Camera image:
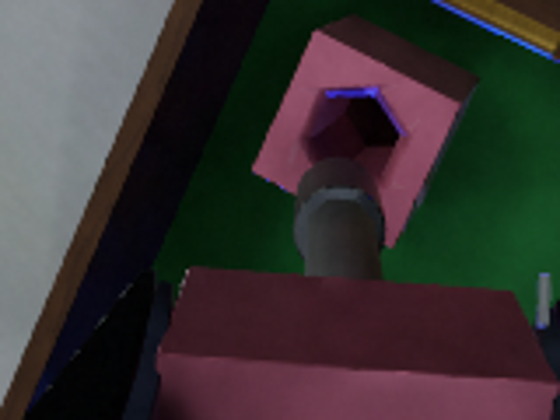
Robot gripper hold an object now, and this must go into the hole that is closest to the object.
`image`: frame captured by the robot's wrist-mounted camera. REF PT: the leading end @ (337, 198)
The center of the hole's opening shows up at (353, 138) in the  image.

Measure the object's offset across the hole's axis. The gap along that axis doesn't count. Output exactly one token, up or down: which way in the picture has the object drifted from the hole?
down
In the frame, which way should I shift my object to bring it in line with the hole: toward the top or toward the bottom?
top
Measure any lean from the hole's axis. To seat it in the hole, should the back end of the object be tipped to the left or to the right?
left
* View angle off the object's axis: 17°
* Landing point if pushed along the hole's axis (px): (374, 158)
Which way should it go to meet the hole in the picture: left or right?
Left
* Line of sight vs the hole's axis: 19°
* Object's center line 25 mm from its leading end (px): (341, 264)
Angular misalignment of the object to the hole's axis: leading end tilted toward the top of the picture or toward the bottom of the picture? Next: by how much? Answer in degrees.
0°
